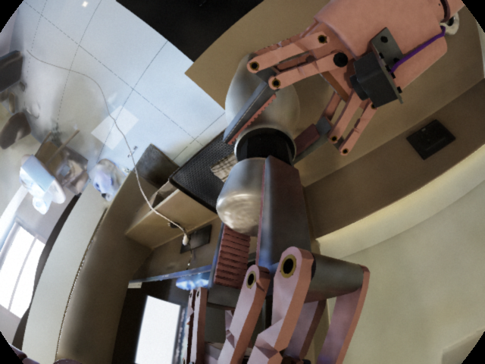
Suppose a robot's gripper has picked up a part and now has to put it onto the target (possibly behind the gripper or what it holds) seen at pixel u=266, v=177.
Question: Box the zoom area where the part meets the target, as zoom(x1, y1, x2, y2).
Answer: zoom(180, 110, 310, 240)
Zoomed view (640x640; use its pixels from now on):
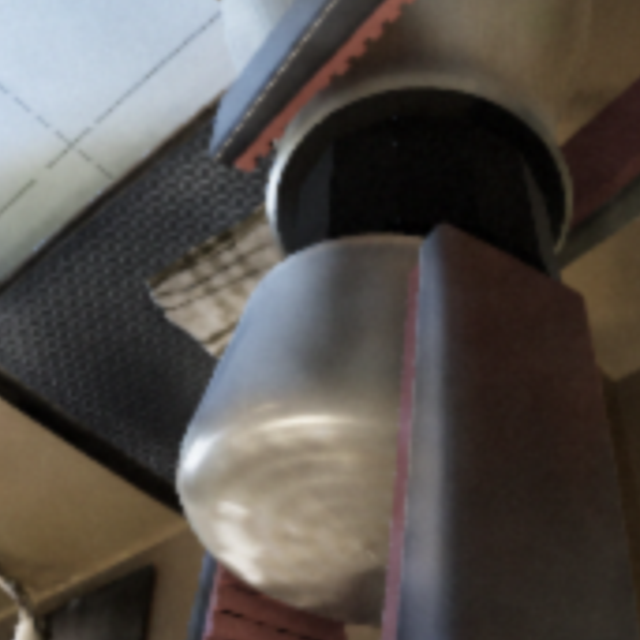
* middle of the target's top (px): [426, 332]
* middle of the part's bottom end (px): [400, 361]
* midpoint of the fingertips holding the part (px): [381, 401]
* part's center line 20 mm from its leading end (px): [377, 476]
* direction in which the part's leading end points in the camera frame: [0.20, -0.70, 0.68]
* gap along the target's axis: 6.0 mm
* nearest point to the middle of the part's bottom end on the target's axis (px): [427, 363]
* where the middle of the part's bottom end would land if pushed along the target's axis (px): [399, 331]
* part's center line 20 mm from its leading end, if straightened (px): [401, 478]

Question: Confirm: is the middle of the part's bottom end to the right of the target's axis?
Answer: no

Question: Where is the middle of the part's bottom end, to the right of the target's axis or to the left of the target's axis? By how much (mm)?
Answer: 3.7 mm left

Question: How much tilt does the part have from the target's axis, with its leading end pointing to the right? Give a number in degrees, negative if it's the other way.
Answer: 9

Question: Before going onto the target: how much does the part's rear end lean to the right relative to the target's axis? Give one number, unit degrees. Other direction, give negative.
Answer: -9
